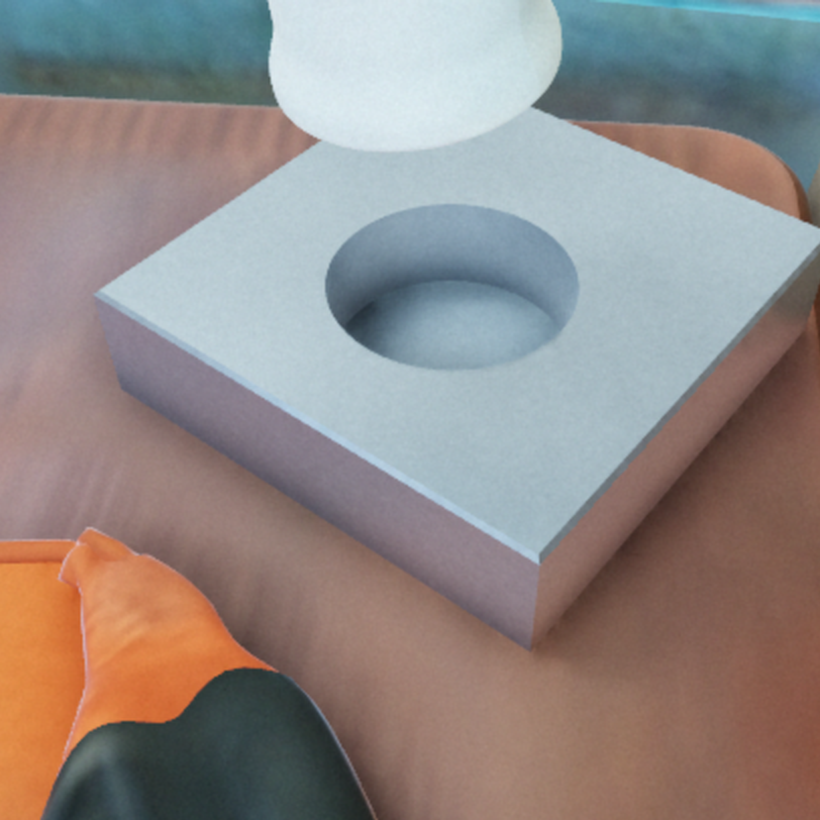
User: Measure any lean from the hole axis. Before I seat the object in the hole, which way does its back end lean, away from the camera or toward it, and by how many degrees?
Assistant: Toward the camera, by 2 degrees.
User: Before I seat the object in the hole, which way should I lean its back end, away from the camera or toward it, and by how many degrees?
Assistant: Away from the camera, by 2 degrees.
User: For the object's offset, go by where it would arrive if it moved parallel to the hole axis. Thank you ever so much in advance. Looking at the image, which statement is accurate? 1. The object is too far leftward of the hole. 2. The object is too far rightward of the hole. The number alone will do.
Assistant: 1
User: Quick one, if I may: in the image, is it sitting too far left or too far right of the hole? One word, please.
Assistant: left
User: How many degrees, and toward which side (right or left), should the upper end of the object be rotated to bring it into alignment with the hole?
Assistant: 7° to the right
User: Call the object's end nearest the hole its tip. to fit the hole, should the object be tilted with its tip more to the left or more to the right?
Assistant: left
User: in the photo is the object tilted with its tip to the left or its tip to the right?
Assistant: right
